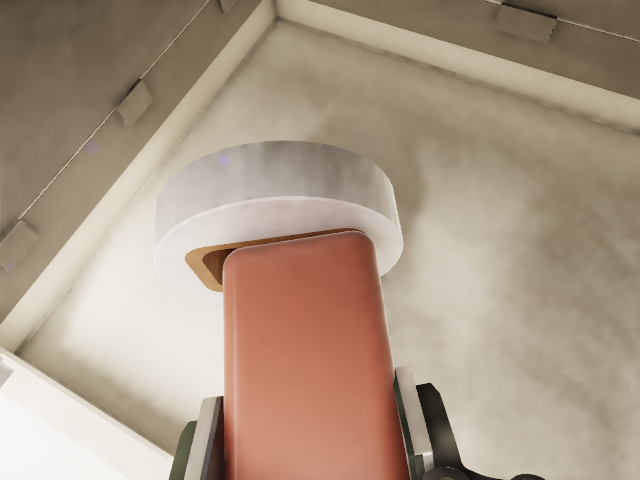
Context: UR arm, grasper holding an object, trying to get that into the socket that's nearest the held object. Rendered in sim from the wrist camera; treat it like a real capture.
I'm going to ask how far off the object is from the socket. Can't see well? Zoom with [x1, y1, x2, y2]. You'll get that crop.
[120, 100, 500, 480]
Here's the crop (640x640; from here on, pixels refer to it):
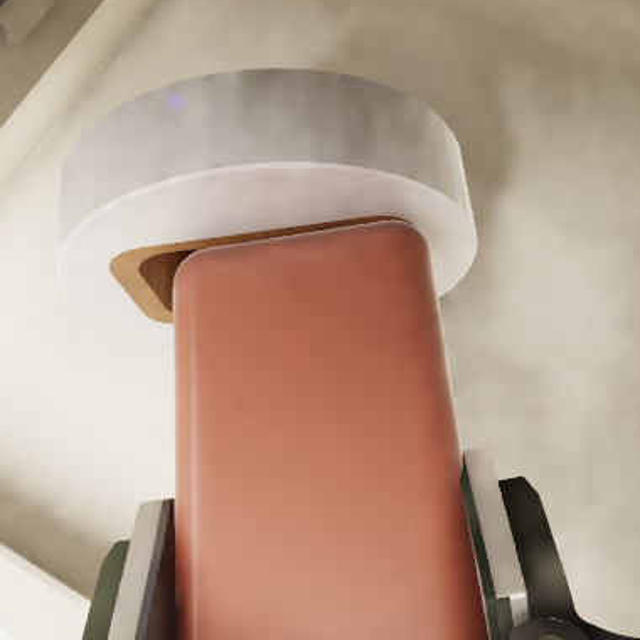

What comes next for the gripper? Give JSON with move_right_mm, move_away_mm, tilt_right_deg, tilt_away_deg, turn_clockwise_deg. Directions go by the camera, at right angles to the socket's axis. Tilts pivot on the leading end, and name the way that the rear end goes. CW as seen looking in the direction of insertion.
{"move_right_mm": -8.3, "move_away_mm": 13.5, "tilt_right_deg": 0, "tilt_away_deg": -1, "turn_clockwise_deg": 3}

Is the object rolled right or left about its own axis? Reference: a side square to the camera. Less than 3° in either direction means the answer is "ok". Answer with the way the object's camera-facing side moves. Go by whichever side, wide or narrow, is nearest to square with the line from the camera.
left

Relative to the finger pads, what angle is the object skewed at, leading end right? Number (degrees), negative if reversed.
1
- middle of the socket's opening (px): x=272, y=275
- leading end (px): x=306, y=256
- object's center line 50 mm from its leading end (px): x=325, y=484
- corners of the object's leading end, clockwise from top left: x=183, y=246, x=407, y=211, x=418, y=266, x=220, y=295
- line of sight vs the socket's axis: 65°
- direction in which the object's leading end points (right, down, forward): [-0.09, -0.89, 0.45]
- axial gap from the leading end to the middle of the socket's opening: 2.4 mm
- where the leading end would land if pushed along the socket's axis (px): x=305, y=247
